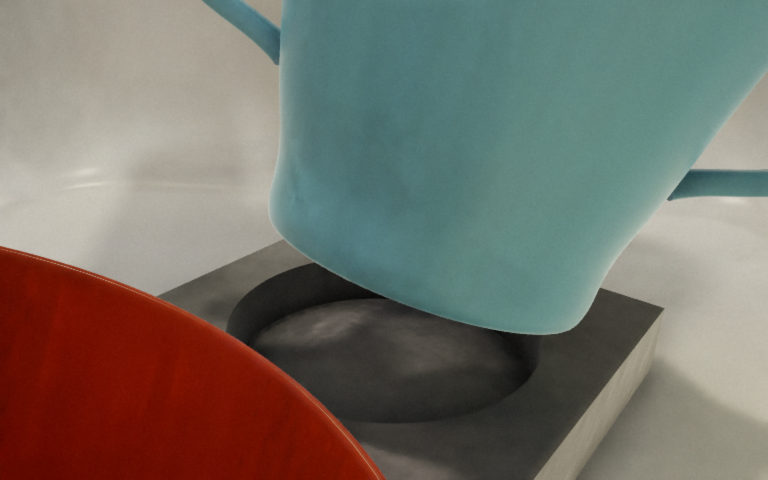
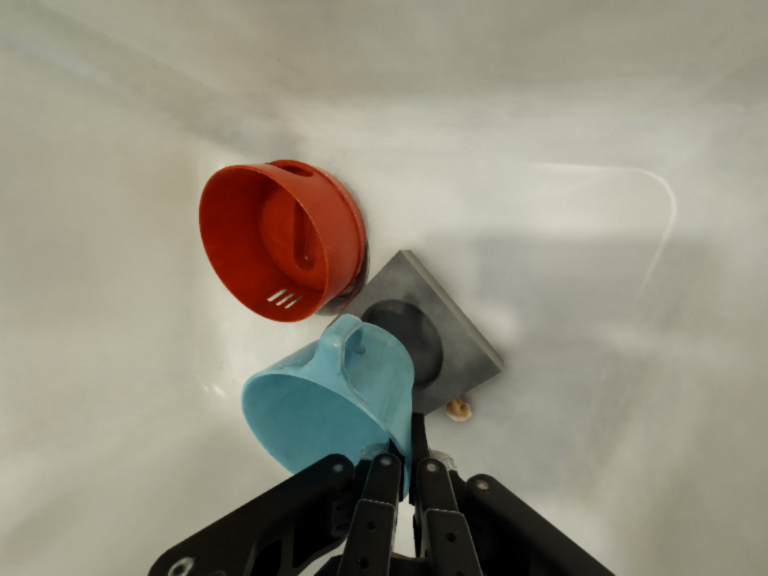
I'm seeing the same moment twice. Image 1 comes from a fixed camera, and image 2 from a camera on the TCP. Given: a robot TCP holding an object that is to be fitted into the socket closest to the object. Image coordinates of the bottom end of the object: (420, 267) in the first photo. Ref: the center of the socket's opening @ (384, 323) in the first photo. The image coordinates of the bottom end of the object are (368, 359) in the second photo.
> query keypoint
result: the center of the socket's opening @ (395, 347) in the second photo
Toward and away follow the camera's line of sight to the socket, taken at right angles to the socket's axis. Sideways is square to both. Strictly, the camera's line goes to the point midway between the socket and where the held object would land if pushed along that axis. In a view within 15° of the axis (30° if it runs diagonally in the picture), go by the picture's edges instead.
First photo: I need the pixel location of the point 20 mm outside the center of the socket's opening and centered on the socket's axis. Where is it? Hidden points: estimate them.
(388, 246)

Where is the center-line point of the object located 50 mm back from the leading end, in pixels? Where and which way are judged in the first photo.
(504, 35)

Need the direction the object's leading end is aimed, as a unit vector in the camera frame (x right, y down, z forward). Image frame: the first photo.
[-0.32, 0.92, 0.21]

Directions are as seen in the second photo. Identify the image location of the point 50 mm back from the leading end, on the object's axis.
(333, 419)

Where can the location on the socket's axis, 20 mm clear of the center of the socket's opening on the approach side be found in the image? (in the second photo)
(382, 356)

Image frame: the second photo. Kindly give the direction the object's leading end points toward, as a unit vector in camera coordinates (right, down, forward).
[0.35, -0.44, 0.83]

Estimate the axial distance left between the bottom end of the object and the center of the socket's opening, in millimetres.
20.1 mm

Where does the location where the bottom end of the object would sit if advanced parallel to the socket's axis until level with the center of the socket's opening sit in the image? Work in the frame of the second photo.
(382, 350)

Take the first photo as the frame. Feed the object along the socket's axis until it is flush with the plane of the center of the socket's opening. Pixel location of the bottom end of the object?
(415, 347)

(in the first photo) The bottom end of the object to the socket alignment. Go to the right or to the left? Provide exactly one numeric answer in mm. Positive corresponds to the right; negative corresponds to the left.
-7.2

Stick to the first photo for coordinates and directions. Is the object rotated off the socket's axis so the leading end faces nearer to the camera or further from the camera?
Nearer

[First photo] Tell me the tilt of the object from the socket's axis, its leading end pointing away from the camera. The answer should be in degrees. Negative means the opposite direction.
-12

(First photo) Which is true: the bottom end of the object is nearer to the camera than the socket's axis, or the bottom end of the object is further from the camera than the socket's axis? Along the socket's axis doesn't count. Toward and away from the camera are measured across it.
Nearer

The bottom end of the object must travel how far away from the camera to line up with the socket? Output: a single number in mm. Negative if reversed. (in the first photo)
+9.8
